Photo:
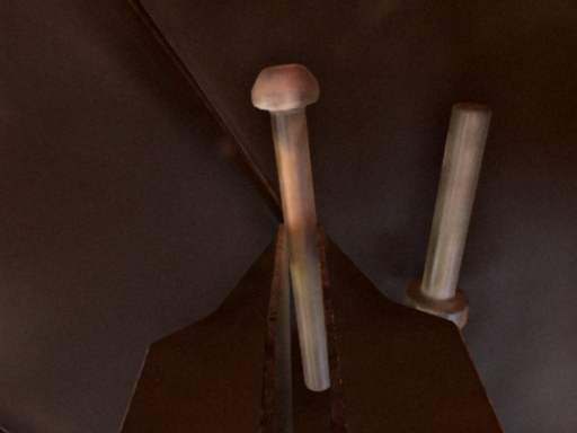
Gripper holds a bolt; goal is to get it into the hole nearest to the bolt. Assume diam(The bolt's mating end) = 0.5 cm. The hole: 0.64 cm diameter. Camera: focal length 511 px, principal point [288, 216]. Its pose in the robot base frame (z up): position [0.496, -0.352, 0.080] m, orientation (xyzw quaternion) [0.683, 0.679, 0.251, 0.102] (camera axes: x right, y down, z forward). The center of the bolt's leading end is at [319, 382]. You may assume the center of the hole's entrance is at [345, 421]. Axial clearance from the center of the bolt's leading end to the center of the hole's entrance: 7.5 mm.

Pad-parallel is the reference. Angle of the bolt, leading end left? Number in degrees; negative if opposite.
-1
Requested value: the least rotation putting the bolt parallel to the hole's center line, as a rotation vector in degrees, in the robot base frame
[0, 8, -6]
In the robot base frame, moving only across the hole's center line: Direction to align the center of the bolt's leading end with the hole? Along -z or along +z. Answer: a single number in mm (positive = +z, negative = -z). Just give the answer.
+2.9
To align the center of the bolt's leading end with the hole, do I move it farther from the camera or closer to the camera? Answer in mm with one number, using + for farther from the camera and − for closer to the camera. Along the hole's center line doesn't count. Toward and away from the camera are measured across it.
-1.2
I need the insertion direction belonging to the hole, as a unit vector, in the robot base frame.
[1.00, 0.03, 0.00]
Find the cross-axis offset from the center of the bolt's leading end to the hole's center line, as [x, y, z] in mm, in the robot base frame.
[-0.1, 4.5, 2.9]
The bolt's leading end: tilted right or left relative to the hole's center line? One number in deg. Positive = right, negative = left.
+9
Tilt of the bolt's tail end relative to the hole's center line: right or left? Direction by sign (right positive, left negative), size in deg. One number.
-9
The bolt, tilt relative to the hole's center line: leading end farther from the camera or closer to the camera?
closer
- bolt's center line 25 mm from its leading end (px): [304, 256]
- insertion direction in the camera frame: [-0.02, 0.87, 0.48]
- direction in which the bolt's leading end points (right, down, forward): [0.12, 0.92, 0.37]
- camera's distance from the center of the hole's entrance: 10.0 cm
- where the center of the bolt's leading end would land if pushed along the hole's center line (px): [317, 411]
